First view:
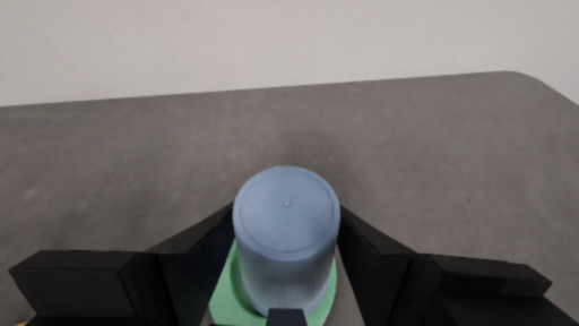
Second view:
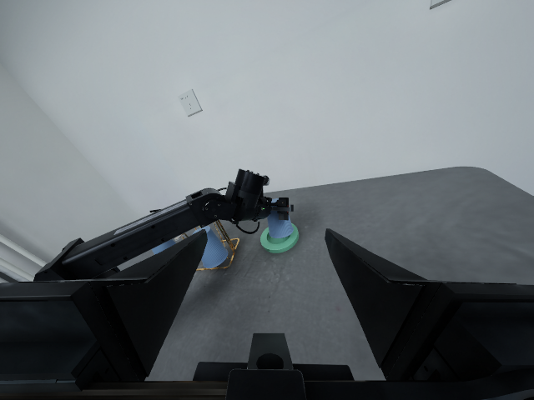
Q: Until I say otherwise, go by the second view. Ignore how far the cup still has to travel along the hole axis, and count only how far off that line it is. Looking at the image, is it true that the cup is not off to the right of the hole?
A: No

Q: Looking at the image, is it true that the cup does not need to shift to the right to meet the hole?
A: Yes

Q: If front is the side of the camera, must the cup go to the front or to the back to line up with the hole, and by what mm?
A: To the back, 8 mm.

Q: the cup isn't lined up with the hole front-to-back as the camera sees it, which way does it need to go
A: back, away from the camera

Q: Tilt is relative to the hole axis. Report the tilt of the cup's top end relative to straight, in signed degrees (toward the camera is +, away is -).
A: -9°

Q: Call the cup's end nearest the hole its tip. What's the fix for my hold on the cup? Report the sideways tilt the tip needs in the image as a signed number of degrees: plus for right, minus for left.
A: 7°

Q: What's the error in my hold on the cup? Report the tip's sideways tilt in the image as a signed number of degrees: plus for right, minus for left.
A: -7°
